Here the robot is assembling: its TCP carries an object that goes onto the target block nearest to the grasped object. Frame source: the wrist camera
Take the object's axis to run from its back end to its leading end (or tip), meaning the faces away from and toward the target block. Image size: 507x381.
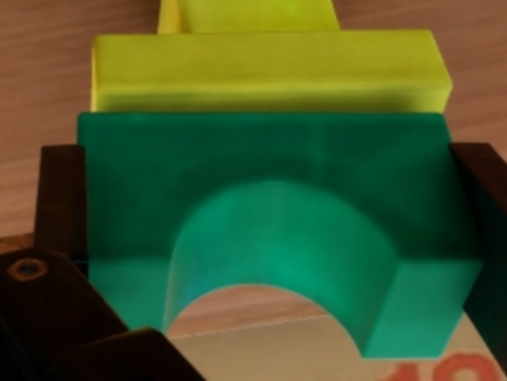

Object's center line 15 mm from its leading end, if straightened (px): (264, 236)

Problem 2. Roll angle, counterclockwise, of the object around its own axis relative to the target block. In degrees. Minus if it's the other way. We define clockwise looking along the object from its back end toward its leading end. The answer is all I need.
0
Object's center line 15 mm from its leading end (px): (261, 236)
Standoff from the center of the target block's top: 3.6 mm
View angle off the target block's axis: 51°
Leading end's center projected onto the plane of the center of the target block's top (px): (247, 150)

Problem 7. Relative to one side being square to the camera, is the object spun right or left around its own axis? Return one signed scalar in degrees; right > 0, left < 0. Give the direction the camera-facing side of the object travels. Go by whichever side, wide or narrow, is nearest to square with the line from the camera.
+13
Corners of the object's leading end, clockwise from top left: (76, 108), (444, 109), (403, 215), (76, 216)
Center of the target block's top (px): (266, 145)

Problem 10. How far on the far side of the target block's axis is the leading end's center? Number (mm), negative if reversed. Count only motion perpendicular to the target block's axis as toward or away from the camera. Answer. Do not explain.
+0.3

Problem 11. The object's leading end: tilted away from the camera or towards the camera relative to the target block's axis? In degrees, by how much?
0°

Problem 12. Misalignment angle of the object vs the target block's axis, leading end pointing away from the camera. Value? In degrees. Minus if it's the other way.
0
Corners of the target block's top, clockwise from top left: (95, 91), (458, 84), (414, 193), (92, 201)
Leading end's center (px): (250, 165)
